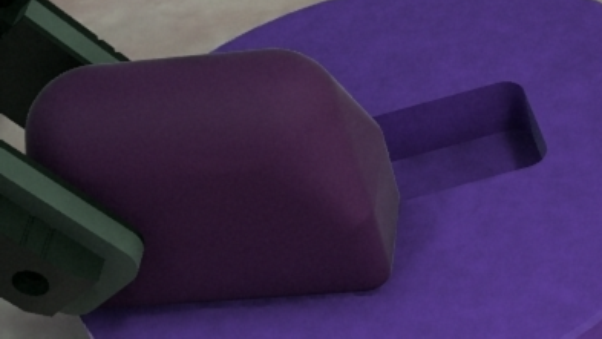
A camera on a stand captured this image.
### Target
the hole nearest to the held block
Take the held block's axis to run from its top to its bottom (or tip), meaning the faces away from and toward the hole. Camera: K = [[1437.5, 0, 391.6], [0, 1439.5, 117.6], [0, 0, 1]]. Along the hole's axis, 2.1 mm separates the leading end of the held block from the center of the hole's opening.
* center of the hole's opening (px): (377, 160)
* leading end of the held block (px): (231, 248)
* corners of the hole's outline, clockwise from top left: (215, 159), (519, 76), (552, 160), (223, 250)
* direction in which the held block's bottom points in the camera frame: [0.19, 0.74, 0.64]
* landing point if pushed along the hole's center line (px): (234, 256)
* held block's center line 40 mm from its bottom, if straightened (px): (165, 80)

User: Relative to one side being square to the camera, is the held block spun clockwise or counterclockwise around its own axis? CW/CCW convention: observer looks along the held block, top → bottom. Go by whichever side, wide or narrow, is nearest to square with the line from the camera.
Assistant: clockwise

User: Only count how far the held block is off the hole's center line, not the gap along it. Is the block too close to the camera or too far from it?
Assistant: Too close

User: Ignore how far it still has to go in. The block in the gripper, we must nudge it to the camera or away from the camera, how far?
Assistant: Away from the camera, 13.5 mm.

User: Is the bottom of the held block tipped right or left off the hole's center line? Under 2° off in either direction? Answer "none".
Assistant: none

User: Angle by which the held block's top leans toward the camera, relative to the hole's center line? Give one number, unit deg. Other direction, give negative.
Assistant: 3

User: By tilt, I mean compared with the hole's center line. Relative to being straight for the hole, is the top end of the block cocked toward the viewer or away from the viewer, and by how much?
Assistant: Toward the viewer, 3°

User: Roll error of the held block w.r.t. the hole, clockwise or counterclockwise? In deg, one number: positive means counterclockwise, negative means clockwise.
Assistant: -14
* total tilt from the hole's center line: 3°
